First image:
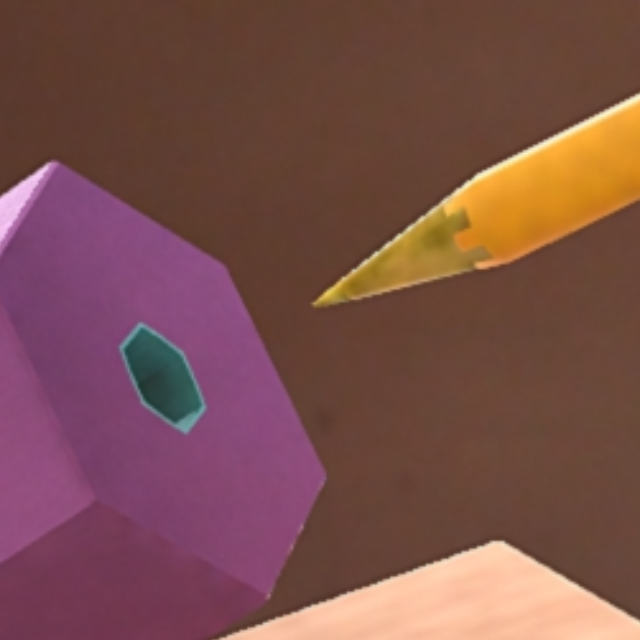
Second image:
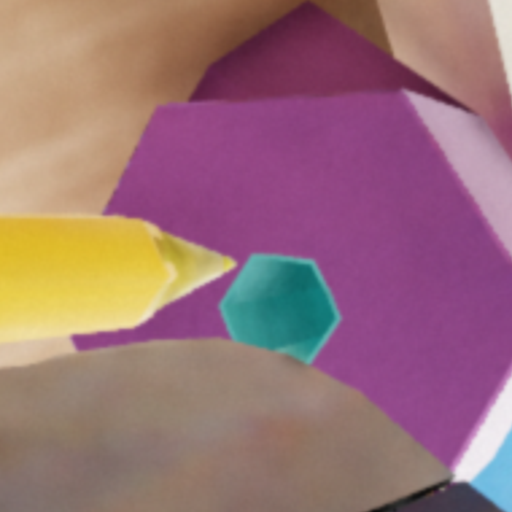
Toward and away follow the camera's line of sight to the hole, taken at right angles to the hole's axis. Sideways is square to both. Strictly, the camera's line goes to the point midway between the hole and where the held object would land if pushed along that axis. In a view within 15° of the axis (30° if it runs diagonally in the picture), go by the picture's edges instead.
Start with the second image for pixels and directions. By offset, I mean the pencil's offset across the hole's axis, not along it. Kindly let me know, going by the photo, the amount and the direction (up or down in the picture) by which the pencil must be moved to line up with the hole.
Down, 4.7 mm
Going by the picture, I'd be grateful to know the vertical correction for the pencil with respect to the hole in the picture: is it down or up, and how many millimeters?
Down, 4.7 mm
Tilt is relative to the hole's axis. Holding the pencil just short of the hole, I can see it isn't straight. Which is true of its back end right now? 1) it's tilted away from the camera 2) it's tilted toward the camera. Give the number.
1
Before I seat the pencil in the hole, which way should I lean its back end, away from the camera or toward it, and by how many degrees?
Toward the camera, by 8 degrees.
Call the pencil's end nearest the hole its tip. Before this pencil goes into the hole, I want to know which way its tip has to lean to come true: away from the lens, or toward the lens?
Away from the lens
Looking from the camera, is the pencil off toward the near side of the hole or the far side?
Near side
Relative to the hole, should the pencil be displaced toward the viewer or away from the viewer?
Away from the viewer
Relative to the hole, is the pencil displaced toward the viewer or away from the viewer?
Toward the viewer
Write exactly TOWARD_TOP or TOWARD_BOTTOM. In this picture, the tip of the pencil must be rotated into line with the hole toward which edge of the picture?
TOWARD_TOP
